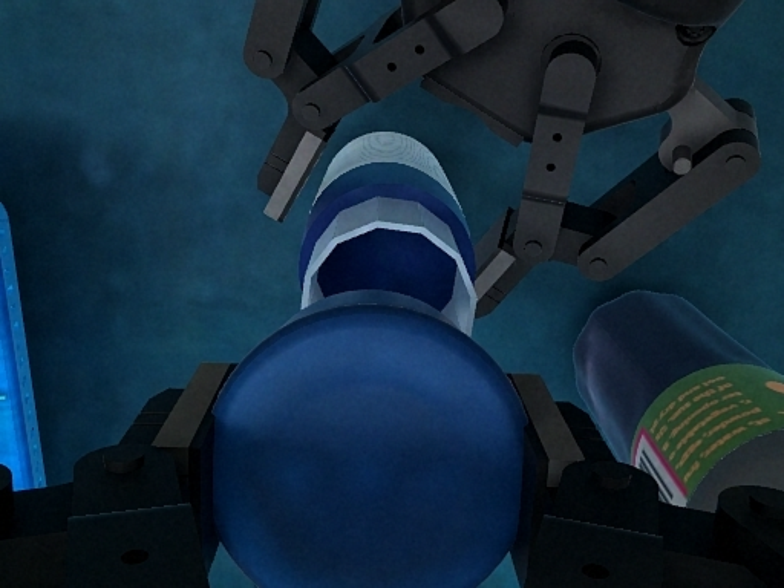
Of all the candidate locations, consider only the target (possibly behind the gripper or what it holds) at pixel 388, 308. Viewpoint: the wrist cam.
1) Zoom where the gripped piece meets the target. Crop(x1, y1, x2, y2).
crop(130, 70, 600, 540)
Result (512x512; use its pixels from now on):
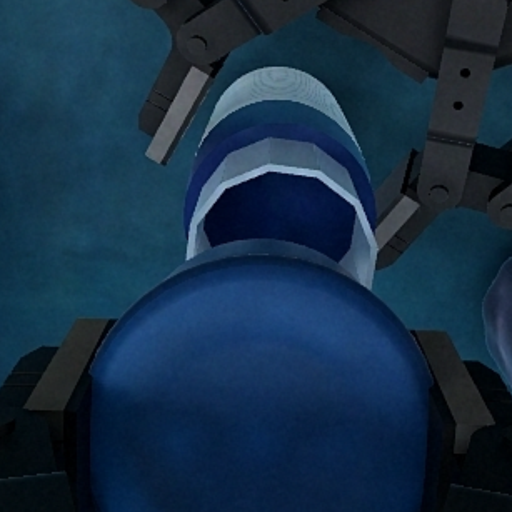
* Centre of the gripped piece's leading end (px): [260, 368]
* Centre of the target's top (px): [281, 259]
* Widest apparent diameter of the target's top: 194 px
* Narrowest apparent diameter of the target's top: 183 px
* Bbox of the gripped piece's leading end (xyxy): [129, 238, 390, 493]
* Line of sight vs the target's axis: 16°
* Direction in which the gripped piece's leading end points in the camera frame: [-0.02, -0.13, 0.99]
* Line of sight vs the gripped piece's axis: 15°
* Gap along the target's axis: 34 mm
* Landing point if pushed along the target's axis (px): [262, 305]

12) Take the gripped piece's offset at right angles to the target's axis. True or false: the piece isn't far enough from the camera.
False

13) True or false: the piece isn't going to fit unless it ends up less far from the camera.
True

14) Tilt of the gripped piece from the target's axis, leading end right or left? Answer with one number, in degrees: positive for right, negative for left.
0

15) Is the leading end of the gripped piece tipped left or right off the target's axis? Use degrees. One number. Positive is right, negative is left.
0

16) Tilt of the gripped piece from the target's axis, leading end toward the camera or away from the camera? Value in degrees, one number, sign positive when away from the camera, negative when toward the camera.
+7
